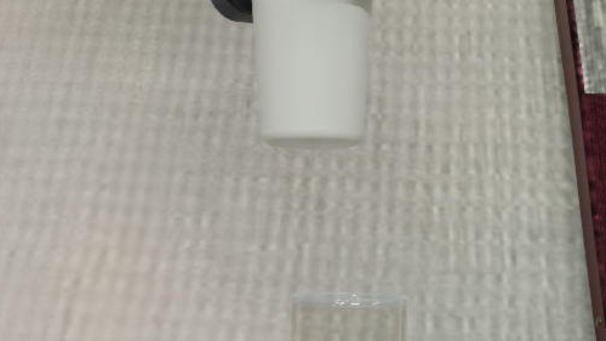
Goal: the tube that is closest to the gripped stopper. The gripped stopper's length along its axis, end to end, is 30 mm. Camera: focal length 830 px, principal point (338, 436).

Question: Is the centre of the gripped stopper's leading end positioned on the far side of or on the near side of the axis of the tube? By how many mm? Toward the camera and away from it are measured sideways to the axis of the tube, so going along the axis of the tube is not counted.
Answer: Unclear from this view: probably between 7.0 mm to the near side and 6.0 mm to the far side. I'd look again from closer, or from another side.
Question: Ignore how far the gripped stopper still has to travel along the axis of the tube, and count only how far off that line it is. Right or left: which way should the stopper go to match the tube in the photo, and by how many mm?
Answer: Right, 6.4 mm
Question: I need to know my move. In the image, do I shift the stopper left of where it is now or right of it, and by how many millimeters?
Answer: Right of it, 6.4 mm
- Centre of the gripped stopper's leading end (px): (312, 144)
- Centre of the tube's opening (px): (349, 295)
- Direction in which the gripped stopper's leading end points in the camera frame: [-0.01, 0.97, 0.23]
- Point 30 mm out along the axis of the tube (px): (352, 106)
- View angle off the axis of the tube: 86°
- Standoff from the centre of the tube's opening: 23.8 mm
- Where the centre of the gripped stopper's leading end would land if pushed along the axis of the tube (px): (311, 296)
